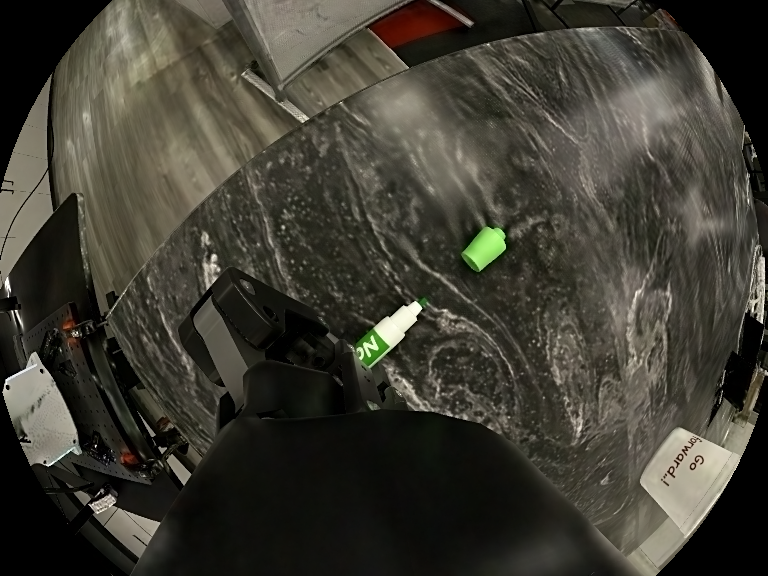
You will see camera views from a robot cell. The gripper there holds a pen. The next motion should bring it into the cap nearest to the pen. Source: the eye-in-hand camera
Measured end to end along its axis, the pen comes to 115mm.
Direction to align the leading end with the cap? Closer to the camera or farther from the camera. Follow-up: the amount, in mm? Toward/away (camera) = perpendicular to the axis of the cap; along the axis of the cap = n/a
Unclear from this view: probably between 7 mm closer and 4 mm farther. I'd look again from closer, or from another side.
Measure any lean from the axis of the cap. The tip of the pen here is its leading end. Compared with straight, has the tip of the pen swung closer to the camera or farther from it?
farther
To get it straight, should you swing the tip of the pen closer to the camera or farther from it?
closer
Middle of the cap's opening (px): (470, 262)
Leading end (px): (425, 299)
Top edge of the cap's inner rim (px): (462, 255)
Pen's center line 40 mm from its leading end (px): (375, 345)
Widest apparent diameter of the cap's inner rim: 21 px
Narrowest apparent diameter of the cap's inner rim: 5 px
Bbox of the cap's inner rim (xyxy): [462, 254, 477, 270]
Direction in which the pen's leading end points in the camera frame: [0.73, -0.68, 0.04]
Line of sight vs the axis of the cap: 75 deg
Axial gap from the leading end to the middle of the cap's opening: 35 mm
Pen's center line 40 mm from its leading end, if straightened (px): (376, 344)
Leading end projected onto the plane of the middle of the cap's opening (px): (466, 259)
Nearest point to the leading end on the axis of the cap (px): (428, 302)
